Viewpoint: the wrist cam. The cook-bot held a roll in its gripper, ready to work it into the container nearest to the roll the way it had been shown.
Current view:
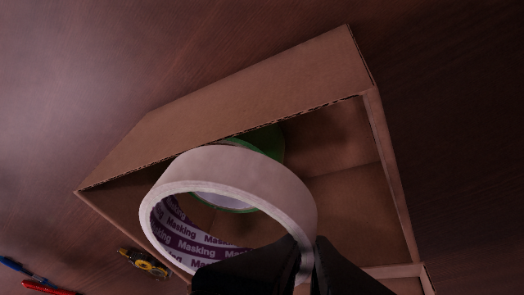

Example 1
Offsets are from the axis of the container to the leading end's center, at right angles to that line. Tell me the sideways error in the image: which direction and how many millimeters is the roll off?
Left, 6 mm
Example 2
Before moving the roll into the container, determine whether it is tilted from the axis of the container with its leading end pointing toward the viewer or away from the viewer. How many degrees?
0 degrees
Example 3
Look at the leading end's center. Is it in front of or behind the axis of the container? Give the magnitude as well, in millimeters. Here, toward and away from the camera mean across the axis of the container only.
23 mm in front
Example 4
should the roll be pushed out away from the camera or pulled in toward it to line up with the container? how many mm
pushed out away from the camera, 23 mm
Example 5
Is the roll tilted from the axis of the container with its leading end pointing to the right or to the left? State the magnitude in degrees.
5 degrees right
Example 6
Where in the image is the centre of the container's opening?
[242, 226]
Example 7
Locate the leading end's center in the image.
[237, 208]
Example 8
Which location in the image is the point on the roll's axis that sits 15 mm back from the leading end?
[229, 230]
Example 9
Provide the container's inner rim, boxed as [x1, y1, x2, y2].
[75, 90, 415, 283]
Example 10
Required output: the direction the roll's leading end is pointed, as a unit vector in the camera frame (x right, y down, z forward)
[0.22, -0.59, 0.78]
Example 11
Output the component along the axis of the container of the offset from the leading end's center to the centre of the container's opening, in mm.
4
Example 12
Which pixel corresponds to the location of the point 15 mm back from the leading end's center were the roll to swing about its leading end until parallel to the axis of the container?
[231, 230]
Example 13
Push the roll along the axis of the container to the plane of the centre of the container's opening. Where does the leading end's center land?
[239, 202]
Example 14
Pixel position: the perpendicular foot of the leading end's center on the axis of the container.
[241, 232]
